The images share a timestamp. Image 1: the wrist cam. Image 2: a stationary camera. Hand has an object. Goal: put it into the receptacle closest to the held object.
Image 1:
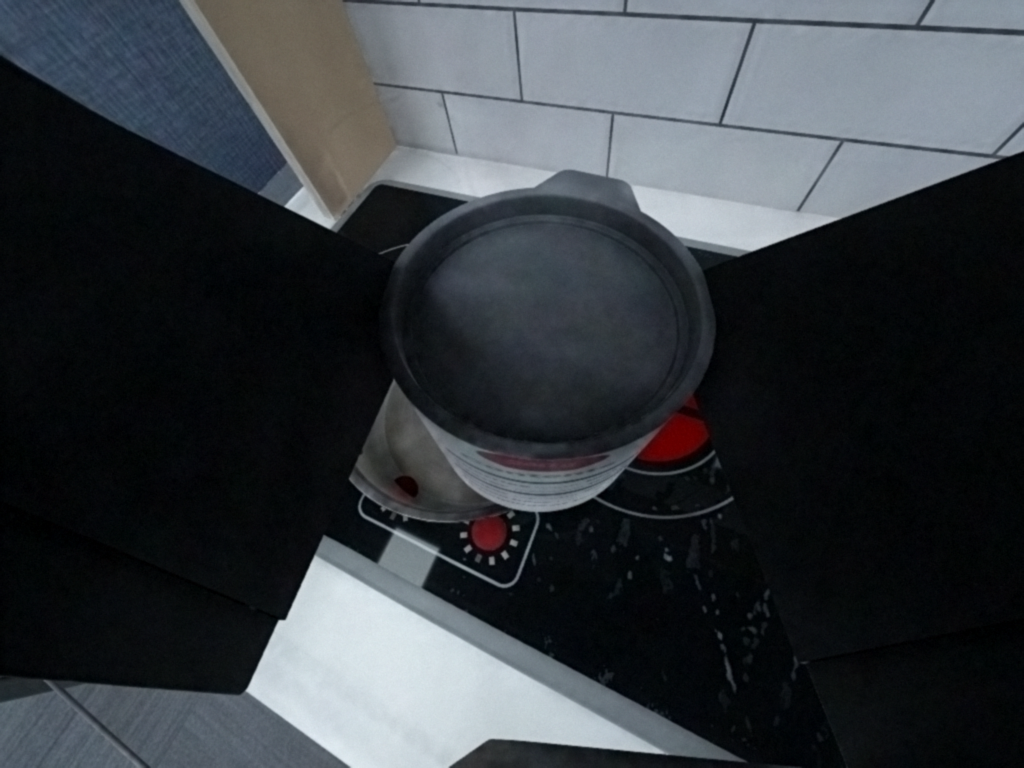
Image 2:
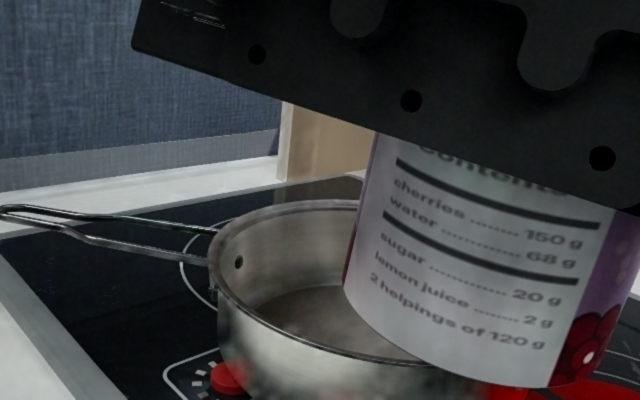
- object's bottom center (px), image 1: [536, 408]
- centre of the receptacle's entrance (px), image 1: [459, 374]
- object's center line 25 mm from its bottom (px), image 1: [539, 370]
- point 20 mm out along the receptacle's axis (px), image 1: [444, 343]
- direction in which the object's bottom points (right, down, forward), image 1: [0.03, 0.45, 0.89]
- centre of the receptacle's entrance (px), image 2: [384, 262]
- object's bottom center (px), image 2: [468, 304]
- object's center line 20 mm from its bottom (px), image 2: [491, 231]
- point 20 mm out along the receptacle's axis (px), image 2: [395, 196]
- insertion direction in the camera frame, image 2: [-0.11, 0.93, 0.34]
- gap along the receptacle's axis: 2.8 mm
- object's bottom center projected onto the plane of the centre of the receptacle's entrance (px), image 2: [466, 314]
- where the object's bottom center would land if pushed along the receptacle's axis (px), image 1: [537, 411]
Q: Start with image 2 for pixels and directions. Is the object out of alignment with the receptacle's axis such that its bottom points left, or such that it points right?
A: left
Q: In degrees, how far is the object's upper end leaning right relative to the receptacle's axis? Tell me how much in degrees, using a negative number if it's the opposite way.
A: 5
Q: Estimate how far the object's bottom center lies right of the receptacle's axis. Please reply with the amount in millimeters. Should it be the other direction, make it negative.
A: 23.3
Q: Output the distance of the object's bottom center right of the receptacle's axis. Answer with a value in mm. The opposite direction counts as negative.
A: 23.3
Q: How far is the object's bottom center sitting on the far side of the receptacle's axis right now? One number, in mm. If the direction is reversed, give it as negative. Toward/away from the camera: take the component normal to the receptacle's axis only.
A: -20.3
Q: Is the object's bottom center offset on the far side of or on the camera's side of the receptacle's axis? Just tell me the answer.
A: camera's side
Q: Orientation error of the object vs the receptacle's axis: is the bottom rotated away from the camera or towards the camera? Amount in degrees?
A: 1° away
